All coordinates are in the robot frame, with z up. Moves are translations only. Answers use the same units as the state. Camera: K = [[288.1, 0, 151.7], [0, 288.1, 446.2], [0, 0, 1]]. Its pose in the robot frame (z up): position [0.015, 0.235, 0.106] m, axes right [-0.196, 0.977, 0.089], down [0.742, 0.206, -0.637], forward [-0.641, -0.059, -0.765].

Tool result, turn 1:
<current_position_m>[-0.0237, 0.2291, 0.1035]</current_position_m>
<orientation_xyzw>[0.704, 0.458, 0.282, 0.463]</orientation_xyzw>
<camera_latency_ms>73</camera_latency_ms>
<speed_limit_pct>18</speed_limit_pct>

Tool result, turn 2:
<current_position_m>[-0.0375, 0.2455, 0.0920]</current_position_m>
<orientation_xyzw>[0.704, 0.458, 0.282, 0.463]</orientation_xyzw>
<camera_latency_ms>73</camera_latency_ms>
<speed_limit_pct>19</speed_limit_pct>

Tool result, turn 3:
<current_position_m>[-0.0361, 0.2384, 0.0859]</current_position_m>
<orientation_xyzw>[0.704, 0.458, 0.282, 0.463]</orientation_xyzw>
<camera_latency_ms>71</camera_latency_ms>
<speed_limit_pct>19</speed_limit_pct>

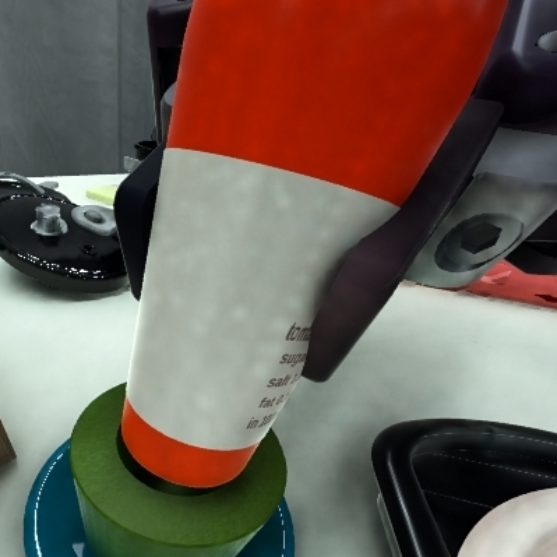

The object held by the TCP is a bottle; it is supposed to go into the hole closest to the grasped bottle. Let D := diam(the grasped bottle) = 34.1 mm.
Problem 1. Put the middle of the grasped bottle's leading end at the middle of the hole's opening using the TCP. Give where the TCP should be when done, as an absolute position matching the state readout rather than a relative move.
[-0.0398, 0.2378, 0.0830]
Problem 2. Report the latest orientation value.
[0.704, 0.458, 0.282, 0.463]
